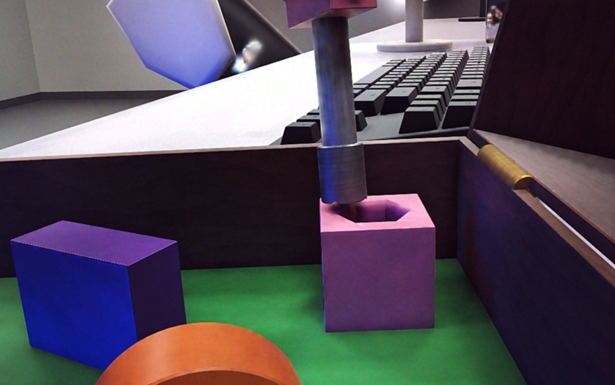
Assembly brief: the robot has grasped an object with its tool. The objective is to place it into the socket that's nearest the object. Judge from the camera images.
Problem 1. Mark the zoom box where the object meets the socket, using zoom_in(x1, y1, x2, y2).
zoom_in(200, 0, 470, 270)
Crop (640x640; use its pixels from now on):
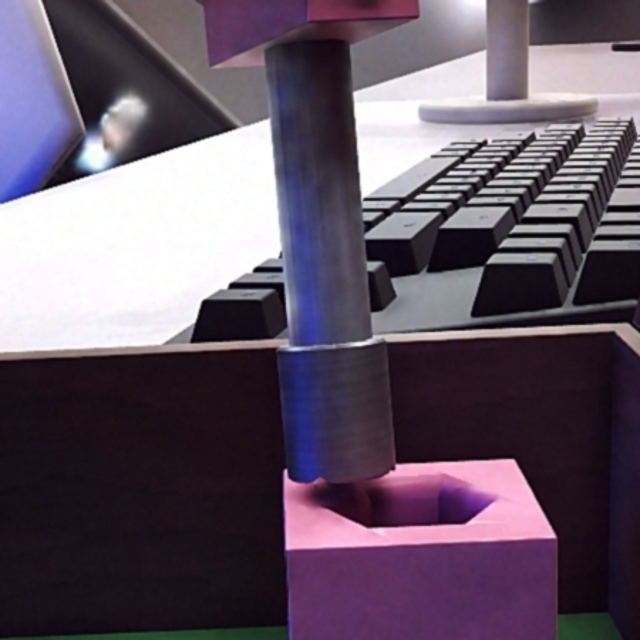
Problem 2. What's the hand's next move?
Tilt the object's rear end 2.9° to the right and 8.3° toward the viewer, pivoting on its leading end. Shift the object 6.8 mm to the right and 2.7 mm toward the viewer. Then push it straight in.
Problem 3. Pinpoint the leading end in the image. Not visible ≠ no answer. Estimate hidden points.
(342, 475)
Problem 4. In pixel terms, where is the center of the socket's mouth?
(408, 500)
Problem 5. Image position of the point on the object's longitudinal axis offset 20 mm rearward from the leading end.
(326, 283)
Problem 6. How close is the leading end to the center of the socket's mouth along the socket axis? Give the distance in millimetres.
2.1 mm
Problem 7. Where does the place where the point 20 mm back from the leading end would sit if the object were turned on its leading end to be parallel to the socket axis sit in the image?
(335, 286)
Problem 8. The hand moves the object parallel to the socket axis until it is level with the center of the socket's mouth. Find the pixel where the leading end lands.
(342, 493)
